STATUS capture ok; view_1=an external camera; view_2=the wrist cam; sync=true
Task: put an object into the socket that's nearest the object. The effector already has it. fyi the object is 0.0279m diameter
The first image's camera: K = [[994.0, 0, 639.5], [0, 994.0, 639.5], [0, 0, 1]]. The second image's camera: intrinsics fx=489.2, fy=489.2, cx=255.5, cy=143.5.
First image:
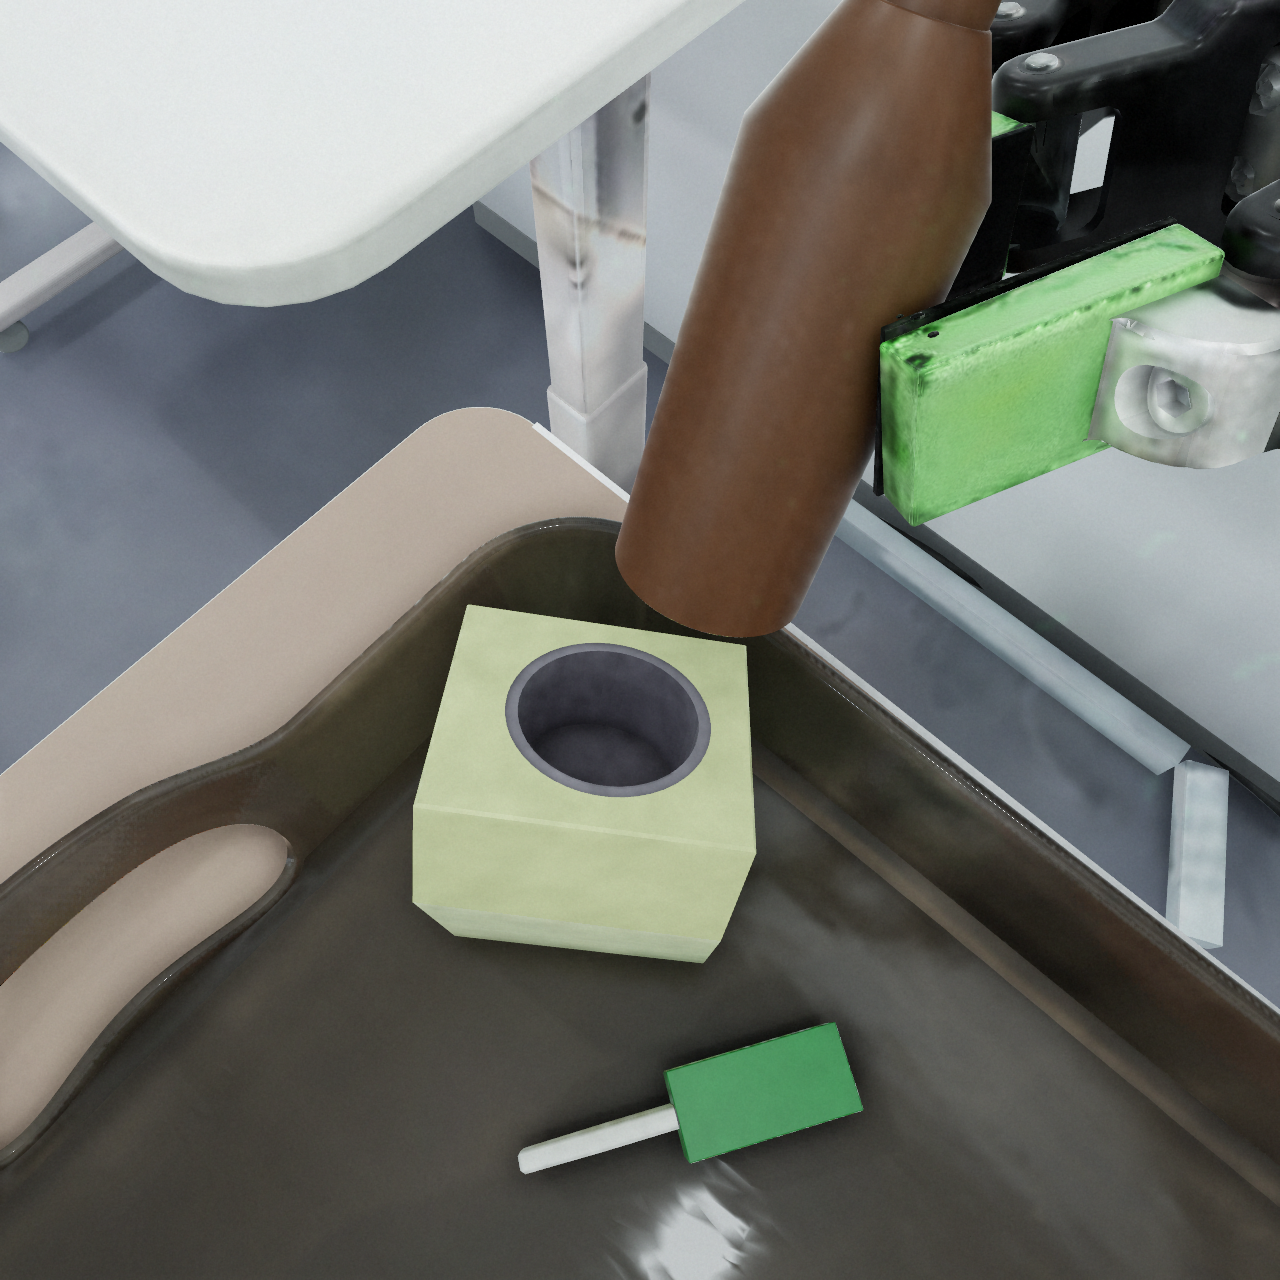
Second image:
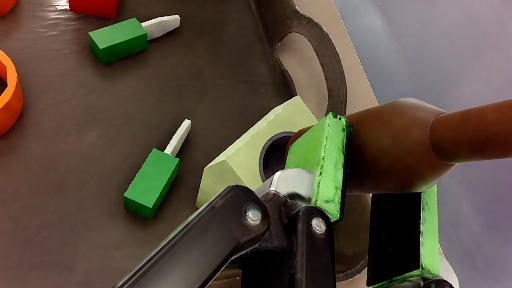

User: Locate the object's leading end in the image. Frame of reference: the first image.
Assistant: (708, 572)
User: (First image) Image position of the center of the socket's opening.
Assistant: (609, 714)
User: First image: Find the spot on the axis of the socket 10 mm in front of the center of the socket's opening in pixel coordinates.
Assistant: (617, 673)
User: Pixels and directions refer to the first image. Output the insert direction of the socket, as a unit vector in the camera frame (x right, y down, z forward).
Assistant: [-0.16, 0.72, 0.67]
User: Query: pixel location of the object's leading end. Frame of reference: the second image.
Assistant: (315, 160)
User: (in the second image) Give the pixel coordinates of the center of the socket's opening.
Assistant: (291, 167)
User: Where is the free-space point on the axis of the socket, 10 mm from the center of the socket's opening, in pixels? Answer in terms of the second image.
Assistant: (302, 164)
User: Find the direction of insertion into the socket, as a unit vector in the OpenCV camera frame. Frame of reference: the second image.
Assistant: [-0.43, 0.19, 0.88]
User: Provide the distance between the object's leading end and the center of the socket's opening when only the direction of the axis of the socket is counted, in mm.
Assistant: 36.8 mm
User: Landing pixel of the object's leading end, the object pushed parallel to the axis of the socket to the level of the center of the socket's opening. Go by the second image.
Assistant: (273, 173)
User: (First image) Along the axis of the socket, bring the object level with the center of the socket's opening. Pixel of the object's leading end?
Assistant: (664, 740)
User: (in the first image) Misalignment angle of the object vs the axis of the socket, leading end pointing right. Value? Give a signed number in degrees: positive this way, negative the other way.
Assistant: -5
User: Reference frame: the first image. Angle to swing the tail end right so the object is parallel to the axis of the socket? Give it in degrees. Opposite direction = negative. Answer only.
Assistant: -5
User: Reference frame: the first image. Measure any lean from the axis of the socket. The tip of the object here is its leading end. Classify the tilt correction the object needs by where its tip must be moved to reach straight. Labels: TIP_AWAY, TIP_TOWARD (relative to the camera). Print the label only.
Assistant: TIP_AWAY
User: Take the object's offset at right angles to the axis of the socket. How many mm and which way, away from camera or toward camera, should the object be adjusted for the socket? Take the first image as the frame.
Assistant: 2.9 mm away from the camera.
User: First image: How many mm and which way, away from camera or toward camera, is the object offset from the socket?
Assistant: 2.9 mm toward the camera.
